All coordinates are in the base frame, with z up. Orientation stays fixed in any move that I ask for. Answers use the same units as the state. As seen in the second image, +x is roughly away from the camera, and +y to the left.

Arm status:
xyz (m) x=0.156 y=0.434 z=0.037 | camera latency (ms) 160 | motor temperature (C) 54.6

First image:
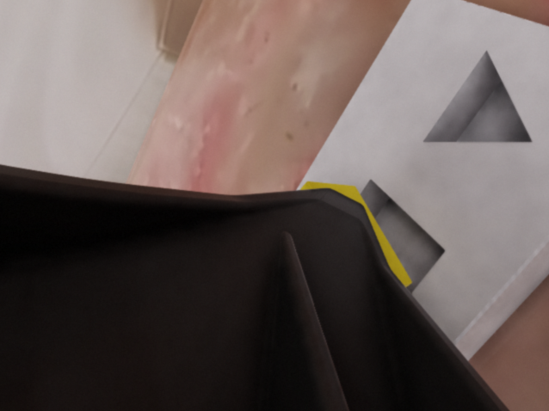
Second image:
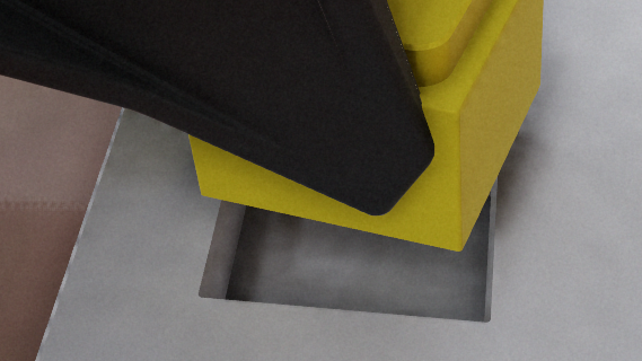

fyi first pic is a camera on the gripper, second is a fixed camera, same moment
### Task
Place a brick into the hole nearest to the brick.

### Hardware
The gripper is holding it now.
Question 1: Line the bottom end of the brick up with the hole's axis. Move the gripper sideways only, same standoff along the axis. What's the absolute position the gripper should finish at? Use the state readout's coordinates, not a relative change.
x=0.151 y=0.436 z=0.037

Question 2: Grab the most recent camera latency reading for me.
160 ms
